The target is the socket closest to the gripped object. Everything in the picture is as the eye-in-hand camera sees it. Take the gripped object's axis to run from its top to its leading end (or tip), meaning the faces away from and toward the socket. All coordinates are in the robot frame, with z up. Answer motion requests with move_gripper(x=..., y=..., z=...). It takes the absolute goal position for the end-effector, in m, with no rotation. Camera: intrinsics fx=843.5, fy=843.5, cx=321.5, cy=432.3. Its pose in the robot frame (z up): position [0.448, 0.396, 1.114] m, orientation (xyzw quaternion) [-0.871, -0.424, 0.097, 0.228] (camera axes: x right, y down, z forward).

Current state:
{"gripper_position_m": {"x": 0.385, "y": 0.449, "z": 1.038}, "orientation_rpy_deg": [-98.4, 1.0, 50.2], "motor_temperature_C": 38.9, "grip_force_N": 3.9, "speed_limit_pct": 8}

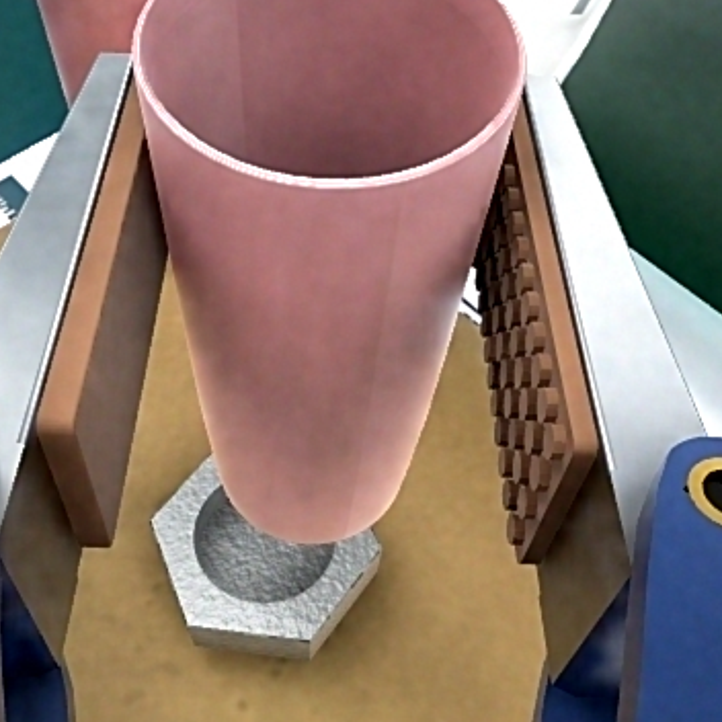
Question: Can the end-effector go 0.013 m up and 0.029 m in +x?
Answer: move_gripper(x=0.414, y=0.449, z=1.051)

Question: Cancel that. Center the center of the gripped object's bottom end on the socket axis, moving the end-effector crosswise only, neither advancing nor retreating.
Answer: move_gripper(x=0.370, y=0.446, z=1.038)
